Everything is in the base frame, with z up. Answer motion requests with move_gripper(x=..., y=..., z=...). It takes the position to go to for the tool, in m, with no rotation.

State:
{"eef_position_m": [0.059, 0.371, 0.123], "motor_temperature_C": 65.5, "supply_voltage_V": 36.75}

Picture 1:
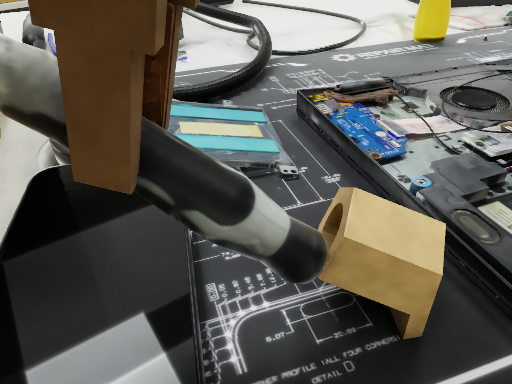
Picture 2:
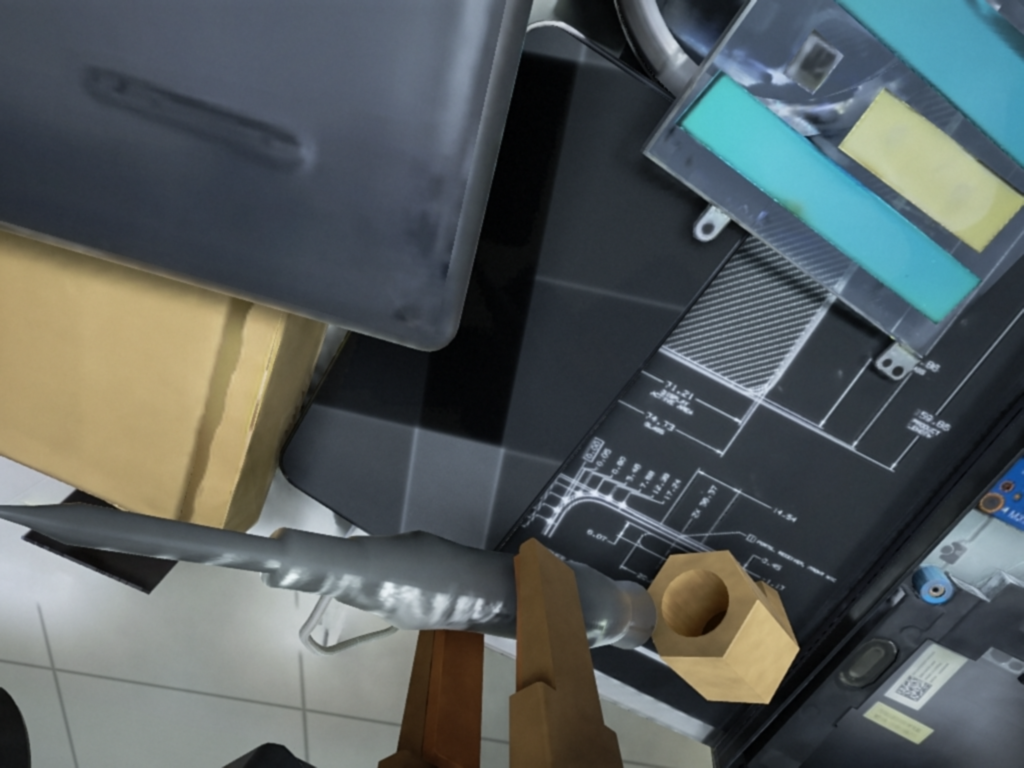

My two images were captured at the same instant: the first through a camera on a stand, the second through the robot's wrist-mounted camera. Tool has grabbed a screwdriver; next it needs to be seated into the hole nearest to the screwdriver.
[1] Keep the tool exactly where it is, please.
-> move_gripper(x=0.059, y=0.371, z=0.123)
